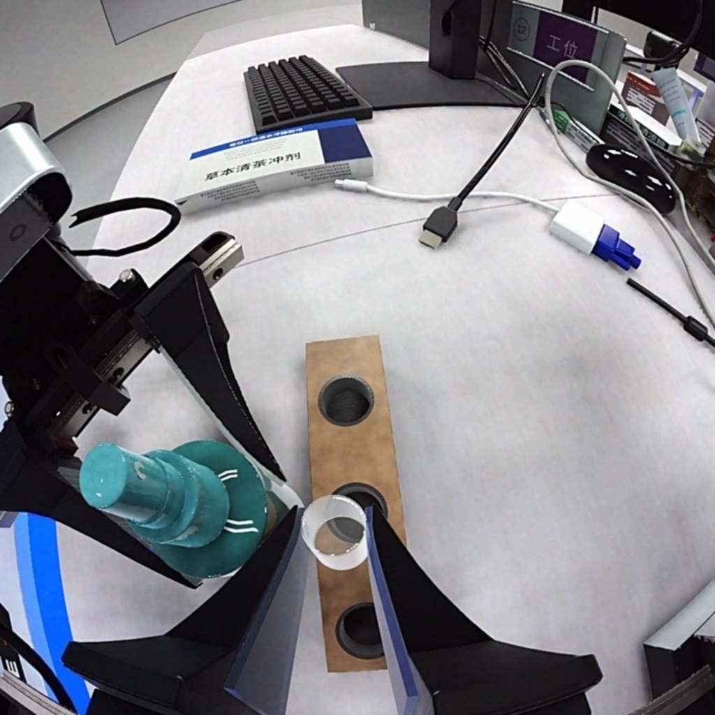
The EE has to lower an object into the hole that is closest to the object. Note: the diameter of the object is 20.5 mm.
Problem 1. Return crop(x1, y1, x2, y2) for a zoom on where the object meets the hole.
crop(250, 430, 430, 610)
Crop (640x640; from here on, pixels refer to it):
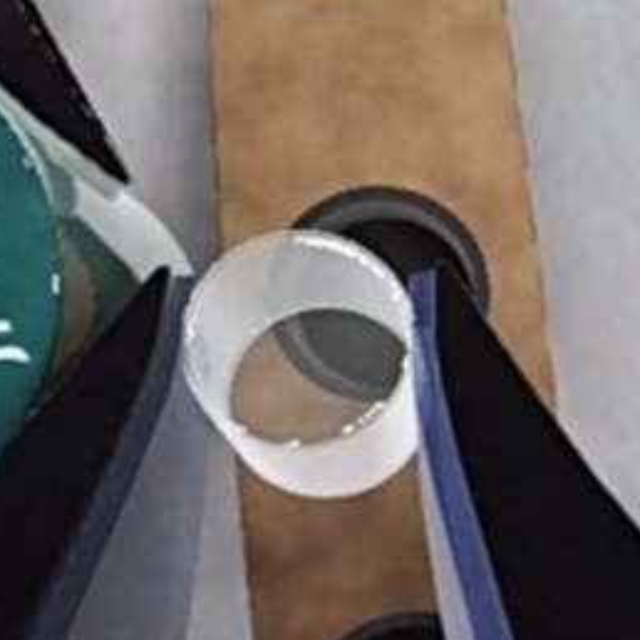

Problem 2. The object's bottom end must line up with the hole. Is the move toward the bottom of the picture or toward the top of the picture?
Up

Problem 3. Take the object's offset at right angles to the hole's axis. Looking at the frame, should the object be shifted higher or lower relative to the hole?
Higher

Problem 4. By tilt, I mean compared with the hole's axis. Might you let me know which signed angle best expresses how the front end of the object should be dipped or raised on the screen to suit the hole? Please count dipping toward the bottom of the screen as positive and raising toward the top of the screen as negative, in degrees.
-12°

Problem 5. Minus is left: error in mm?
-4.1 mm

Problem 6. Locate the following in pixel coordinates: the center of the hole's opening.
(377, 293)

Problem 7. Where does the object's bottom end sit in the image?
(326, 397)

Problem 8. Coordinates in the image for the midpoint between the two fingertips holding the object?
(310, 309)

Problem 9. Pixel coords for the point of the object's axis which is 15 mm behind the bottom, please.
(309, 364)

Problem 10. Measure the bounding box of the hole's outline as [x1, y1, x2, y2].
[280, 200, 474, 388]

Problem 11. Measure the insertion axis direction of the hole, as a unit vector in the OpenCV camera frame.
[0.06, 0.49, 0.87]

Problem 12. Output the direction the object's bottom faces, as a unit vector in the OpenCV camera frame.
[0.06, 0.66, 0.75]

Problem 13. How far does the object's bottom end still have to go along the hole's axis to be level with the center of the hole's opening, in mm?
Unclear from nearly end-on: roughly 6 to 21 mm. A look from the side would settle it.

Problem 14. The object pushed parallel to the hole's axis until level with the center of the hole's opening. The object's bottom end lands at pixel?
(340, 396)
